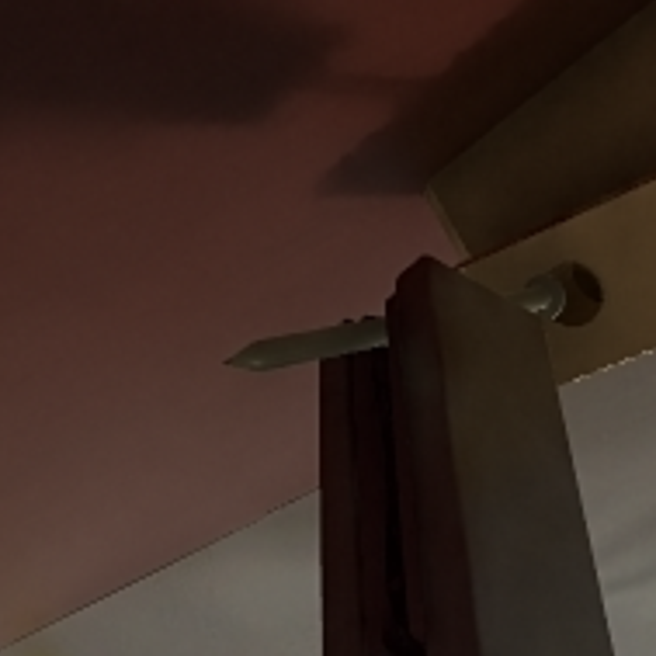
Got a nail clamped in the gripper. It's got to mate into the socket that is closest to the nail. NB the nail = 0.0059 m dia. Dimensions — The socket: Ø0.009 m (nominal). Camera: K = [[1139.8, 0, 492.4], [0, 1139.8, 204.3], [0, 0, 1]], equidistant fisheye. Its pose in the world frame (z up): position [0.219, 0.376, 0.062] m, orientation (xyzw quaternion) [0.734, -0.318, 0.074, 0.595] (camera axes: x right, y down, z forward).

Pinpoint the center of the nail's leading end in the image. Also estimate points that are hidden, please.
(545, 296)

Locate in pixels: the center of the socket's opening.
(570, 294)

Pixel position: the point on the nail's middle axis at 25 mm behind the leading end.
(439, 319)

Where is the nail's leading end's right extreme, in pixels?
(565, 299)

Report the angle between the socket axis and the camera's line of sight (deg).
25

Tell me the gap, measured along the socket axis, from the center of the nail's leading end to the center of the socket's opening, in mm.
2

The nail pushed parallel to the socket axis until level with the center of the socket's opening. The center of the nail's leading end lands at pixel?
(551, 292)

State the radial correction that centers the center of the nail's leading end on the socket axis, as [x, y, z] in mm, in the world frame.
[2.2, 0.0, 1.7]

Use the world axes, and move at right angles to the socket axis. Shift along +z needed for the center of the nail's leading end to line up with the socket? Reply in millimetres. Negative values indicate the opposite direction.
2

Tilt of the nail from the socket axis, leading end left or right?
right

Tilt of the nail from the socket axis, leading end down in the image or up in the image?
down

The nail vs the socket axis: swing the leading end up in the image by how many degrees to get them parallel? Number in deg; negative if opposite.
7

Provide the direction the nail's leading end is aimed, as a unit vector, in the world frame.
[0.20, -0.98, -0.01]
